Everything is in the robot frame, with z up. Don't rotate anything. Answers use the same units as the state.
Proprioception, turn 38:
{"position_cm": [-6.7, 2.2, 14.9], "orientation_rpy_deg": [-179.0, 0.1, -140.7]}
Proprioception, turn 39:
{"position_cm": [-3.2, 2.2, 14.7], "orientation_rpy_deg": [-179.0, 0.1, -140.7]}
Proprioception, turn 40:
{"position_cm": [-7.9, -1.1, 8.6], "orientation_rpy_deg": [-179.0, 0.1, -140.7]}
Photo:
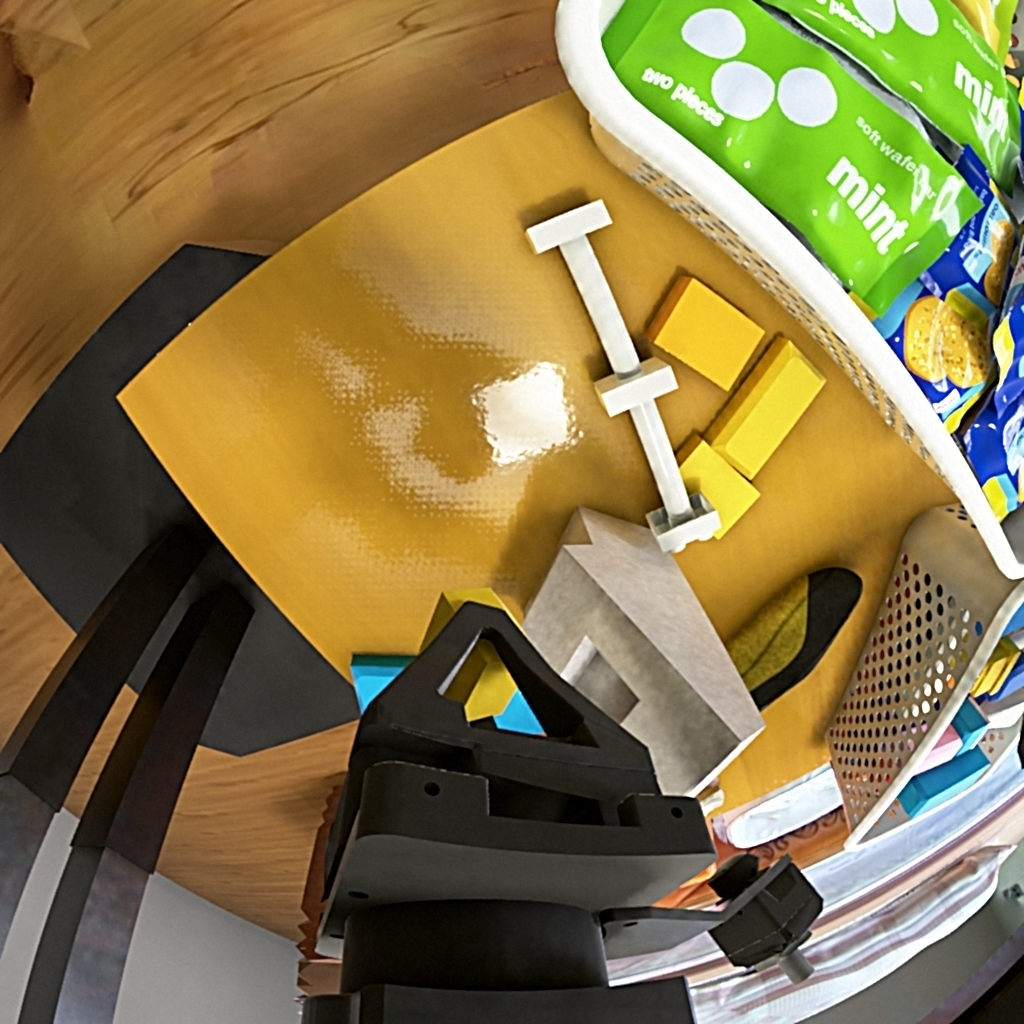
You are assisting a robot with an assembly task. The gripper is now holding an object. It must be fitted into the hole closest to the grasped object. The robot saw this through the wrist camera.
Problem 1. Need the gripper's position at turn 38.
[-6.7, 2.2, 14.9]
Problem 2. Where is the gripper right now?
[-7.9, -1.1, 8.6]
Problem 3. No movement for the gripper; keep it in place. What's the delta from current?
[0.0, 0.0, 0.0]
